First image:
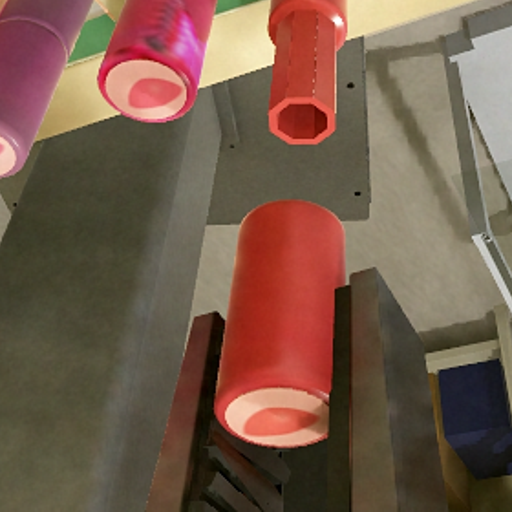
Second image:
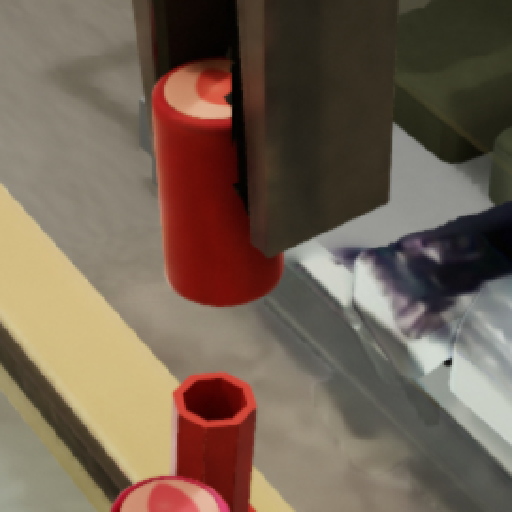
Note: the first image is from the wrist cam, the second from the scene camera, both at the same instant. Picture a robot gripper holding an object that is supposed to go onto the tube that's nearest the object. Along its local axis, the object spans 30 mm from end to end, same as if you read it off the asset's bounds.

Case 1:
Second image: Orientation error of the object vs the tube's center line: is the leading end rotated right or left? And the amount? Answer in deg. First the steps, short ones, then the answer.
Leading end at [224, 270]
30 mm back along its center line: [216, 89]
If it were straight, that would be at [232, 88]
The difference has a component of 16.5 px left
At about 7.68 px/mm, that's 16.5 / 7.68 = 2.1 mm
Its tail end leans asin(2.1 / 30) = 4° that way, so its leading end points right
Answer: Right, 4°

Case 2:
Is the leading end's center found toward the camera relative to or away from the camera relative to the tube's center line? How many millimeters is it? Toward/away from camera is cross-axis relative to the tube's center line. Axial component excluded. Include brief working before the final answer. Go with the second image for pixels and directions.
The second image: leading end at [224, 270], tube at [215, 399]
The first image: leading end at [292, 234], tube at [302, 121]
Let g be the gap along the axis, d the offset away from the second image's camera, and s the offset to the right in the second image
s ≈ 0.5 mm
In the second image it looks 18.2 mm out along the axis: 0.74 g + 0.67 d = 18.2
In the first image it looks -0.5 mm across the axis (right is positive): 0.99 d - 0.11 s = -0.5
Solving: g = 25.0 mm, d = -0.4 mm
Answer: Toward, 0.4 mm
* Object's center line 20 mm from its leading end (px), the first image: [284, 346]
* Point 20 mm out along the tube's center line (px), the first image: [296, 208]
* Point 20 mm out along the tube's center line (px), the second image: [219, 295]
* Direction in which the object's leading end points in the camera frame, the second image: [0.03, 0.73, 0.69]
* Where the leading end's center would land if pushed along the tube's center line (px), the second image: [218, 401]
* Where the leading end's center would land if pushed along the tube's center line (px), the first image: [299, 123]
